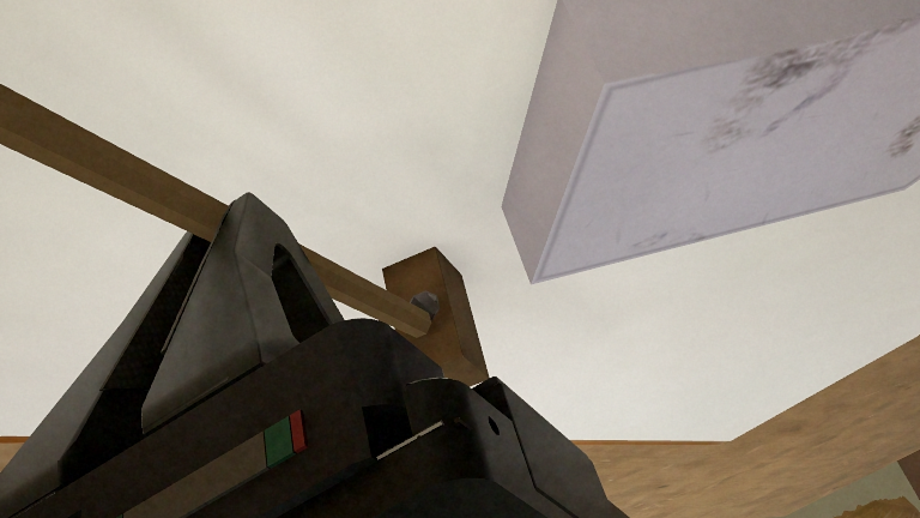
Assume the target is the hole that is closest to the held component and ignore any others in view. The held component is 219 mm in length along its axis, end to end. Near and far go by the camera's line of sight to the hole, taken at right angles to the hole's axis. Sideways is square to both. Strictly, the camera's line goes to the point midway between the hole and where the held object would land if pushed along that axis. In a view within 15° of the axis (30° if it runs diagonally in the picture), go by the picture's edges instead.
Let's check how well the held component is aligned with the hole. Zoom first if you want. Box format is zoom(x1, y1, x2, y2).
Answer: zoom(350, 260, 480, 390)
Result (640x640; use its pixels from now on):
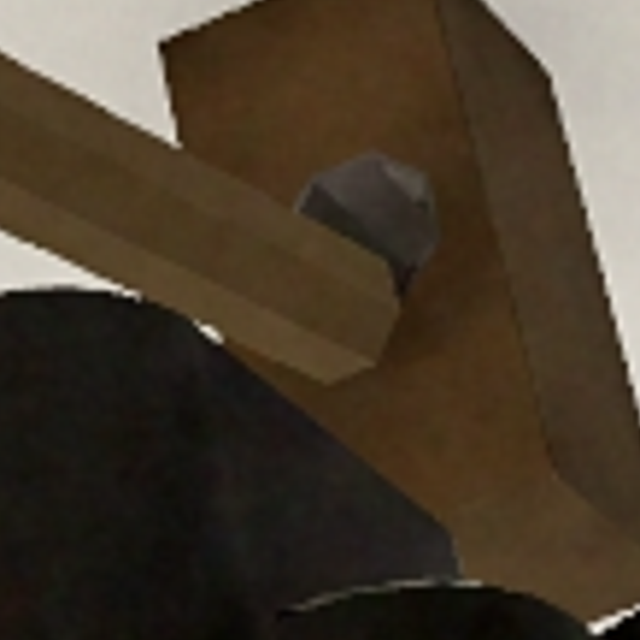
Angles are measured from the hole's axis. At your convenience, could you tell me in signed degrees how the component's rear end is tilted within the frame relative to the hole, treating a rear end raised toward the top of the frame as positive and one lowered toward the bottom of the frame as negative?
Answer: -7°
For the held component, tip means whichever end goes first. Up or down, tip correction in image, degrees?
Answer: Down 7°
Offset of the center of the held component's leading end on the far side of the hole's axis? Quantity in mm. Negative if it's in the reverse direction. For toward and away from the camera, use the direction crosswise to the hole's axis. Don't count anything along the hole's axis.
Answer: -6.4
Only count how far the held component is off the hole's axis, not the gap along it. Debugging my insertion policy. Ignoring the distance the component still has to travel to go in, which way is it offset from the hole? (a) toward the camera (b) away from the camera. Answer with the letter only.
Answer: a
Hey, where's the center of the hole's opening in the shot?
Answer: [358, 235]
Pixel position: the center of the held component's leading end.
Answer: [335, 312]
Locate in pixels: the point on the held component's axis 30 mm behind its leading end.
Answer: [90, 188]
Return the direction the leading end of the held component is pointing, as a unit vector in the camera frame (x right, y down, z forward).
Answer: [0.42, 0.30, 0.86]
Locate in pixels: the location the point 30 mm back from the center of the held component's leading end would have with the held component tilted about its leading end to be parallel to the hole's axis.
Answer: [119, 127]
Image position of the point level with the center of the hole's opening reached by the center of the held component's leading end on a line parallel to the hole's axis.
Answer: [375, 345]
